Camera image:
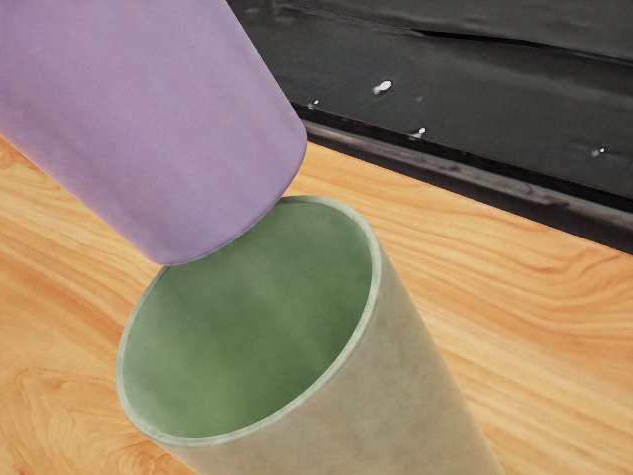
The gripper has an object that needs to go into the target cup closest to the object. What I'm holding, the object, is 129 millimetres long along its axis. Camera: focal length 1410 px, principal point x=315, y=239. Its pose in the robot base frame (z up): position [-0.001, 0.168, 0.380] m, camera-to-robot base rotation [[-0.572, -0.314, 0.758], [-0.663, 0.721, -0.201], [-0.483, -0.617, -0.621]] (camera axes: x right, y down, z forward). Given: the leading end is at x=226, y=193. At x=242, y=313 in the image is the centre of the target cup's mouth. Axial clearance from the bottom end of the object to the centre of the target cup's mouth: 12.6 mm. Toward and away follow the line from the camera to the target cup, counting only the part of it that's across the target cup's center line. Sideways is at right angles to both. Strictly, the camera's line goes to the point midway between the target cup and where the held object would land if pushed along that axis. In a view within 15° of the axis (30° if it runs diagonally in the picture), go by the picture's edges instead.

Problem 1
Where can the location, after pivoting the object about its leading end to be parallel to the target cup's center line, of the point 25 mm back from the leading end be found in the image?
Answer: x=181, y=137
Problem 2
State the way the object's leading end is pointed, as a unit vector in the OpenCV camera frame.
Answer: [0.57, 0.67, 0.47]
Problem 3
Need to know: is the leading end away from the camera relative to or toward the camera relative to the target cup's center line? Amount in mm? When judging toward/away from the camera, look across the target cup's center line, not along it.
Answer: 32.5 mm away
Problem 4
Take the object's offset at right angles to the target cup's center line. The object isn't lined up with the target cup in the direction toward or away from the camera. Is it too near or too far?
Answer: Too far
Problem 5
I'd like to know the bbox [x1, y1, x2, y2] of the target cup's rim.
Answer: [122, 202, 371, 436]
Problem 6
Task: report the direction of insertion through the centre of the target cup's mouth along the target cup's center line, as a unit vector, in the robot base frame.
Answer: [0.00, 0.00, -1.00]
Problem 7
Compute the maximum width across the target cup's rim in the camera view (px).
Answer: 288
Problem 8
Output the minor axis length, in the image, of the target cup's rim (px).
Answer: 183
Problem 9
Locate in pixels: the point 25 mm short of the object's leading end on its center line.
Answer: x=174, y=133
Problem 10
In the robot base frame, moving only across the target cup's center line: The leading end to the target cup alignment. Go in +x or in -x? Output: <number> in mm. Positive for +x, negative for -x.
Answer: -28.1
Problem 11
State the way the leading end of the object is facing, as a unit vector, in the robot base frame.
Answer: [-0.18, 0.01, -0.98]
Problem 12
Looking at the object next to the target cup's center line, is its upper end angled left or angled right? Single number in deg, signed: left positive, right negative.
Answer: +1
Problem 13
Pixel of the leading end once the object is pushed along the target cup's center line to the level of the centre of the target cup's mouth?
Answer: x=248, y=219
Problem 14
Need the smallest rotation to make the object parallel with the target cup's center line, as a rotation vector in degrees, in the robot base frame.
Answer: [-1, -10, 0]
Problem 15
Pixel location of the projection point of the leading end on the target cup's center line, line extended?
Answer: x=219, y=286
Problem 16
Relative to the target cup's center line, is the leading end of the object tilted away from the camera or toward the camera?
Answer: Toward
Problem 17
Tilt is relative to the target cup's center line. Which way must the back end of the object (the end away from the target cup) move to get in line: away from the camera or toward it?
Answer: Toward it
